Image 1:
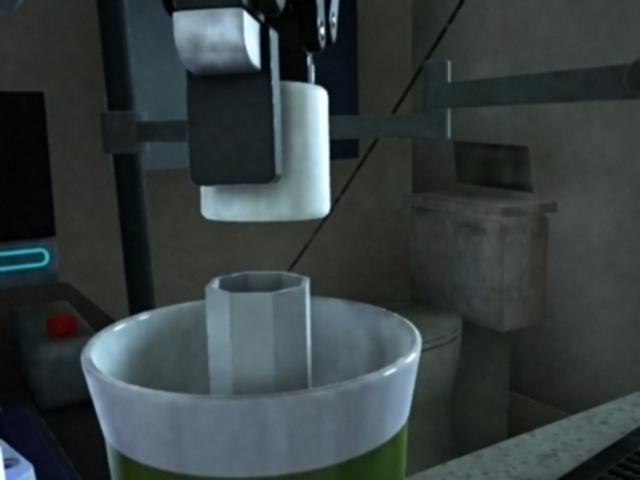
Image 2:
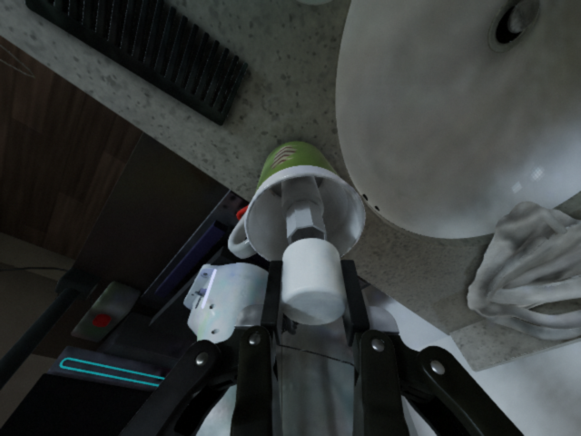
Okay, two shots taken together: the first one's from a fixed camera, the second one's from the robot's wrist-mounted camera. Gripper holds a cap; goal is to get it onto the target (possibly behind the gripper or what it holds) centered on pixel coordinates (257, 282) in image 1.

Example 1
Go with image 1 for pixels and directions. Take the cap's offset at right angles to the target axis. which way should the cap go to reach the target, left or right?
left

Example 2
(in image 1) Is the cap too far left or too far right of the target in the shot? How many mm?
Right, 2.8 mm

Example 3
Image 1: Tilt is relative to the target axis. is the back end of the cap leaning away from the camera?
yes

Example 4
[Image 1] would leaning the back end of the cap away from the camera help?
no

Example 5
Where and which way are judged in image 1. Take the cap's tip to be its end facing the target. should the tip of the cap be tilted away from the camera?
yes
